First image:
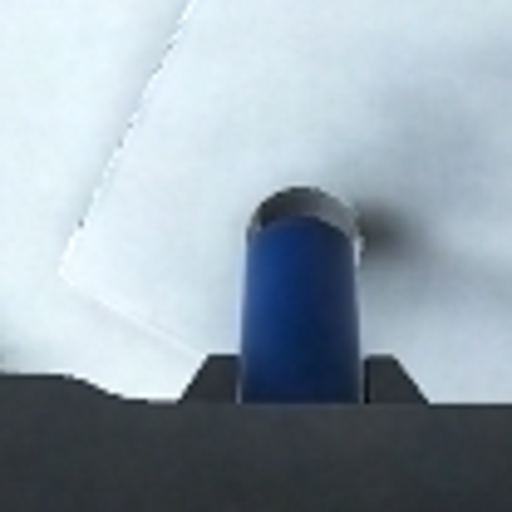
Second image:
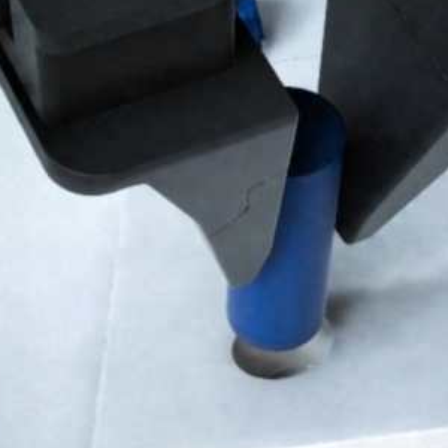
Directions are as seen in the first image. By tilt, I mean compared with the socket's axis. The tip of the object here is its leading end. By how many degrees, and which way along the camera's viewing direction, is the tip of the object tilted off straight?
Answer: 19.6° toward the camera
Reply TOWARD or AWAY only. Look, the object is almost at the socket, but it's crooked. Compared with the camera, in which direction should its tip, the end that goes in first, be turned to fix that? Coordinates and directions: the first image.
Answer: AWAY
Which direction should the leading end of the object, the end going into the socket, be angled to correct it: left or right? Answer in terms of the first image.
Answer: right
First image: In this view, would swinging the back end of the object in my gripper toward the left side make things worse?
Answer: No
